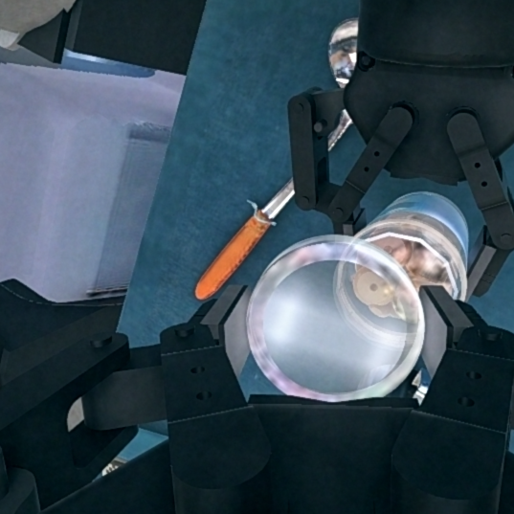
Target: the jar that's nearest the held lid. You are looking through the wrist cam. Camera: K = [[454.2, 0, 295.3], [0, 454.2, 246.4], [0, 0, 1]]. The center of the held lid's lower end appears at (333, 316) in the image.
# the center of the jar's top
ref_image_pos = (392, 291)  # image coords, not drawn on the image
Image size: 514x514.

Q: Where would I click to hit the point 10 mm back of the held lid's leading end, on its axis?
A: (333, 328)
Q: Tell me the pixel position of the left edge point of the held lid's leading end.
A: (251, 312)
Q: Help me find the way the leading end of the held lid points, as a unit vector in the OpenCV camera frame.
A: [0.10, -0.20, 0.97]
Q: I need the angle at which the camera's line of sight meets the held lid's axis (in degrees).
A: 20
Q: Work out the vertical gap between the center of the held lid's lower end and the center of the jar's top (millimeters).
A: 41.4
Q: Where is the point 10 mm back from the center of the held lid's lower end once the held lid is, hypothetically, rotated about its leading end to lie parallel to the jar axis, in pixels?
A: (325, 328)
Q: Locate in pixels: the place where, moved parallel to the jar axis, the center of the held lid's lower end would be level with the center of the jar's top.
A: (361, 280)
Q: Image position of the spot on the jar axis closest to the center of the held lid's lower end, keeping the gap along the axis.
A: (372, 331)
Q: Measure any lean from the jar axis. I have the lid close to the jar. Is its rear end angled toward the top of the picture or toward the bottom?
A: Top
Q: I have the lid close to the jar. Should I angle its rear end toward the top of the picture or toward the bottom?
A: Bottom
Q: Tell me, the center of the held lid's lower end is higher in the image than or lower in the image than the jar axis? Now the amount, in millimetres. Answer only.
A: 3.4 mm higher
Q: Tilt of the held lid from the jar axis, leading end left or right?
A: Left
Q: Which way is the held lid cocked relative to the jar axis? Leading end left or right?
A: Left
